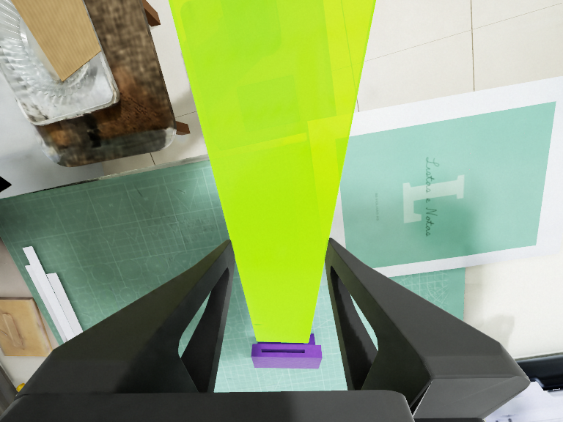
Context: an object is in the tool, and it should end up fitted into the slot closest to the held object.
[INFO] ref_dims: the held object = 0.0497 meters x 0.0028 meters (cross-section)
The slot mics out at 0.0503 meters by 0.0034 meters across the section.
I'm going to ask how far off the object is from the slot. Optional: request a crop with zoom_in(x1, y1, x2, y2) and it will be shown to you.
zoom_in(170, 200, 380, 410)
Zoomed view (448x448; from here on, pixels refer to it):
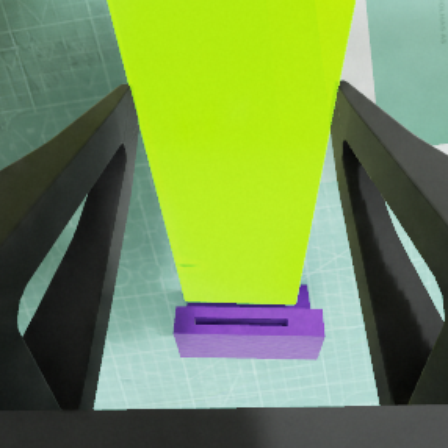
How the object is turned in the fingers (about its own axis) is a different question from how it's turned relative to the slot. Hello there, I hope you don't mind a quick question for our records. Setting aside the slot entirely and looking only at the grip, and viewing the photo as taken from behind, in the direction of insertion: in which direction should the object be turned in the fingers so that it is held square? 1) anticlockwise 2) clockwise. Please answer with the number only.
1
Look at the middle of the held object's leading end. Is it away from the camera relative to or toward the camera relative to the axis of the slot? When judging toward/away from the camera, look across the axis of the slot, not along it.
toward
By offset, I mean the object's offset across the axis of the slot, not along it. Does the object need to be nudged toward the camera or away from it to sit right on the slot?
Away from it
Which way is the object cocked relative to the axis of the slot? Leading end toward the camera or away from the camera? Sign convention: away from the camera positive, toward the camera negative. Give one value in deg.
1
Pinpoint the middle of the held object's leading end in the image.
(240, 299)
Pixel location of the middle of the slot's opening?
(240, 321)
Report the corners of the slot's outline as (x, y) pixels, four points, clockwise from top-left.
(194, 317), (287, 318), (287, 326), (193, 324)
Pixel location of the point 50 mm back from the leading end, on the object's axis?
(238, 253)
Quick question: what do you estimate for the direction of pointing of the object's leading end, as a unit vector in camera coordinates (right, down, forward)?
[0.01, 0.74, 0.67]
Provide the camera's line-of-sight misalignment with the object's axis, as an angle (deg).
18°
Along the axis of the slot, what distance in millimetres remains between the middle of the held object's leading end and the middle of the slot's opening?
Hard to tell from this far: roughly 45 to 76 mm. A closer look would settle it.
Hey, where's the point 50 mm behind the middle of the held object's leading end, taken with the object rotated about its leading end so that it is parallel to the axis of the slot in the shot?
(239, 252)
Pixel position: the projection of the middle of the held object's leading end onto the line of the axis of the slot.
(239, 282)
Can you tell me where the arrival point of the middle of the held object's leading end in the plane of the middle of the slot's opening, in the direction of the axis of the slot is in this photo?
(241, 337)
